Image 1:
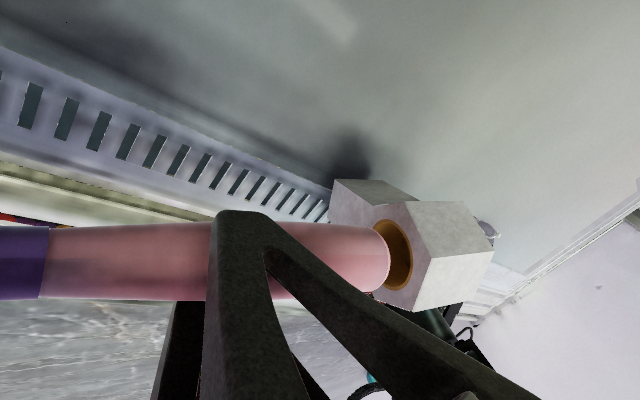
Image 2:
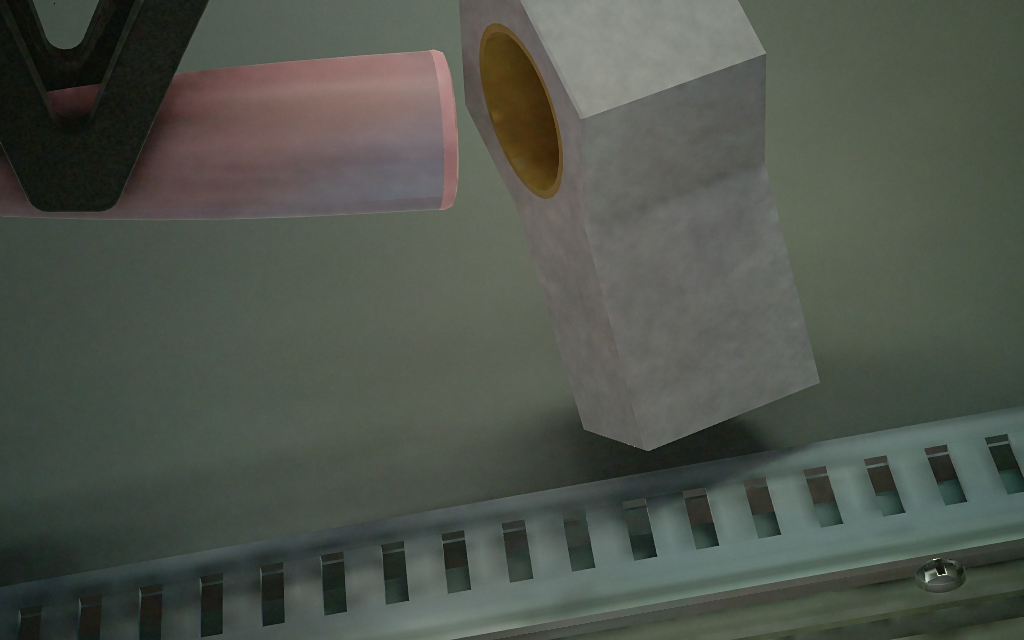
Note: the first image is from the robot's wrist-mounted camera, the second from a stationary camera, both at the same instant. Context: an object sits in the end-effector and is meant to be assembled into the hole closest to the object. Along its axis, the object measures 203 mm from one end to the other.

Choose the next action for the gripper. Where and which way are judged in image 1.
Tilt the object's back end 20.8 degrees further from the camera, pivoting on its leading end. Shift the object 0.6 mm further from the camera. Then slide it straight in.
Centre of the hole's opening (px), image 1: [388, 254]
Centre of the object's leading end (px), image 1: [364, 257]
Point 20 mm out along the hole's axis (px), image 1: [350, 257]
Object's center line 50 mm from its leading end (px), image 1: [272, 265]
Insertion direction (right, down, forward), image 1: [0.90, 0.00, 0.43]
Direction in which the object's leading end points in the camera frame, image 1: [0.69, 0.08, 0.72]
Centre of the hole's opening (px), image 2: [520, 111]
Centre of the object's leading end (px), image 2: [452, 131]
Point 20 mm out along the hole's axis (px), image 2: [419, 147]
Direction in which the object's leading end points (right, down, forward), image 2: [0.98, -0.03, 0.17]
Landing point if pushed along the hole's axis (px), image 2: [519, 108]
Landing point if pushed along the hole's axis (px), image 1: [389, 254]
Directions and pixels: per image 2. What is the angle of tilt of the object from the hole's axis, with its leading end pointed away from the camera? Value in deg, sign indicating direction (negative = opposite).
-10.1
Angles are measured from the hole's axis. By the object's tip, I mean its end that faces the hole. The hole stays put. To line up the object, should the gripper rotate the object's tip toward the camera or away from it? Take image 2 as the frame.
Rotate the tip 10.1° away from the camera.
